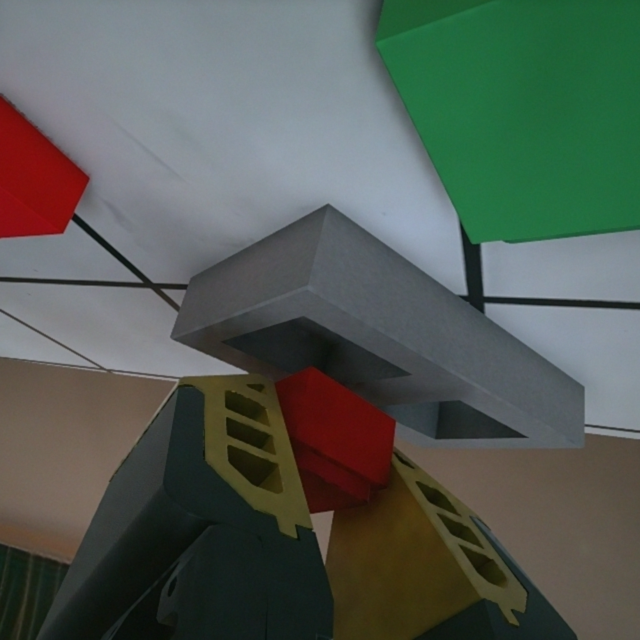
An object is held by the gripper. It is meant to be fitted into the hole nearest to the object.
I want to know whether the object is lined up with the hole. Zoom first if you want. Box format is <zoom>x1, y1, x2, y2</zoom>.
<zoom>220, 220, 530, 530</zoom>
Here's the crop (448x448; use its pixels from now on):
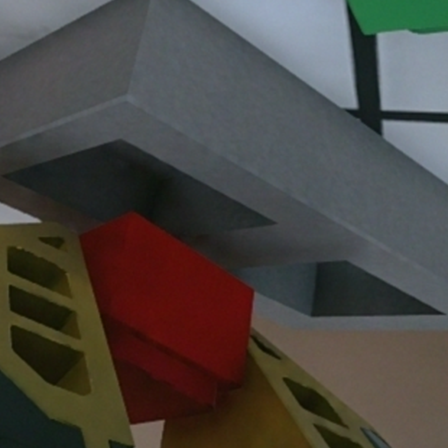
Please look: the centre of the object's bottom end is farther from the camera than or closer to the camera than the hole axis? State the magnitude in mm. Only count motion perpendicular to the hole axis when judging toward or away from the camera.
15 mm farther
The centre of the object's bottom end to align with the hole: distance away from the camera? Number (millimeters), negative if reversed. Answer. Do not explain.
-15
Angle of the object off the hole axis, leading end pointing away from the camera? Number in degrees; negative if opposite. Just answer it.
13
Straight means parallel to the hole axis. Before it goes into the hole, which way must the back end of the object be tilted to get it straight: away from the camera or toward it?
The back end must be tilted 13° away from the camera.
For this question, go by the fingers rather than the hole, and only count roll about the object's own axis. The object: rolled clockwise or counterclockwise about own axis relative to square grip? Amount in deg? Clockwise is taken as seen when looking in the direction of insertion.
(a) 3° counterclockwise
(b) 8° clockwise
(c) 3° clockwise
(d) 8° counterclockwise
b
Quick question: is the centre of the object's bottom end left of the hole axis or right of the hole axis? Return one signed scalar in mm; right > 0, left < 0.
4
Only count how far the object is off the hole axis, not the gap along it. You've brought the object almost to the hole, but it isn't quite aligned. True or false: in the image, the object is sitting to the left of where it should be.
False
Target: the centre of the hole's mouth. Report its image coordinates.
[135, 199]
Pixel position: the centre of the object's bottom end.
[140, 272]
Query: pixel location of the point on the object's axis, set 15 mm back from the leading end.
[124, 345]
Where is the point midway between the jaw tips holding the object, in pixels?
[130, 285]
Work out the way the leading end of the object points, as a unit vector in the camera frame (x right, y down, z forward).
[0.19, -0.78, 0.59]
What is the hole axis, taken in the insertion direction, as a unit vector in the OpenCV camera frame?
[0.21, -0.89, 0.40]
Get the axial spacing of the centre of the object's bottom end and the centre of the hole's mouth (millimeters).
9
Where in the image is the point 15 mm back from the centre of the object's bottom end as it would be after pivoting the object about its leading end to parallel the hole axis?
[123, 350]
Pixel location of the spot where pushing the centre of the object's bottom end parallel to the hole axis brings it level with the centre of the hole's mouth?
[150, 227]
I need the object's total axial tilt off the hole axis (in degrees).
13
